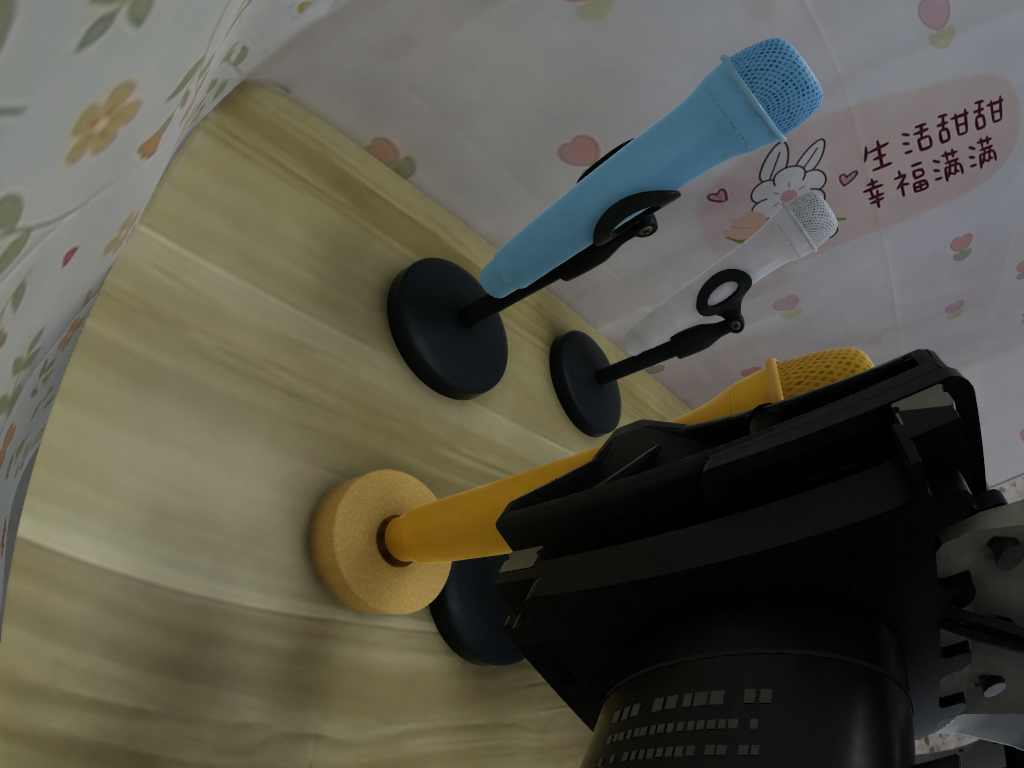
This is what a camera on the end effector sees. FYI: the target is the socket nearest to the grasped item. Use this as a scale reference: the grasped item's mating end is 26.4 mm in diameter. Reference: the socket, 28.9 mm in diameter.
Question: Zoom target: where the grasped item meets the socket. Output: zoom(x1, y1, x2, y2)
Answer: zoom(370, 450, 560, 640)
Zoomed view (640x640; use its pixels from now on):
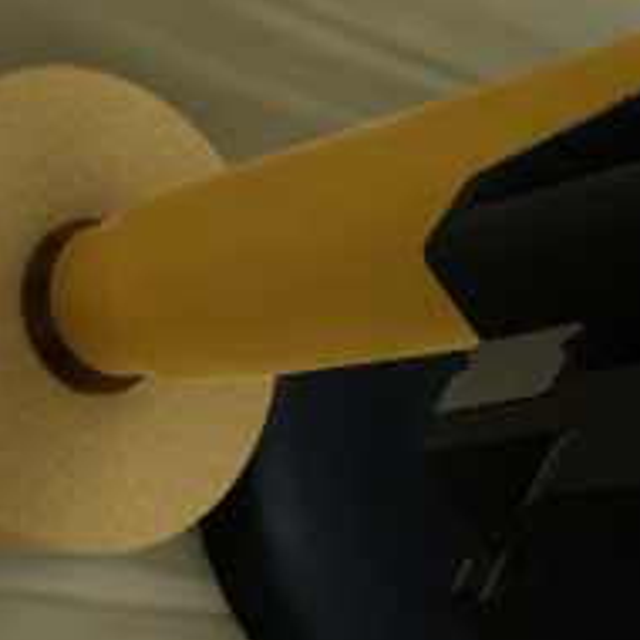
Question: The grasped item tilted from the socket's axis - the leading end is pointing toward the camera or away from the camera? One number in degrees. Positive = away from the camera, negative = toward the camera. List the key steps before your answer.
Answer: If it were straight, the grasped item would be seen about 37° from end-on
It's seen about 38° from end-on
Its tail end leans 38 - 37 = 1° away from the camera, so its leading end points toward the camera
Answer: -1
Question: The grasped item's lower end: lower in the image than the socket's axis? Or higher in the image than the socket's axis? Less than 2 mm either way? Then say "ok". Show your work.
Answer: Leading end at [109, 300], socket at [95, 306]
Gap along the axis ≈ 1.9 mm
Pushed straight in, it lands at [102, 302]
Its miss has a component of 3.3 px up in the image
Scale that way ≈ 6.21 px/mm
Offset = 3.3 / 6.21 = 0.5 mm
Answer: ok
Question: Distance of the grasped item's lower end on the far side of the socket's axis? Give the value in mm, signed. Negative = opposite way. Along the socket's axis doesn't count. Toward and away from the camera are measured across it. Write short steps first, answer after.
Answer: Leading end at [109, 300], socket at [95, 306]
Gap along the axis ≈ 1.9 mm
Pushed straight in, it lands at [102, 302]
Its miss has a component of 8.0 px away from the camera
Scale that way ≈ 4.95 px/mm
Offset = 8.0 / 4.95 = 1.6 mm
Answer: 1.6
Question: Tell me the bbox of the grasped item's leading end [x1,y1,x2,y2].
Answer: [47, 226, 169, 376]
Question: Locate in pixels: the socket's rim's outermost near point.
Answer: [22, 318]
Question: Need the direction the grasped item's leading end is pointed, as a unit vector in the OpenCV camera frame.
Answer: [-0.75, 0.34, 0.57]
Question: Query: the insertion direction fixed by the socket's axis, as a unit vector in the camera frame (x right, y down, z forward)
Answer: [-0.75, 0.33, 0.58]
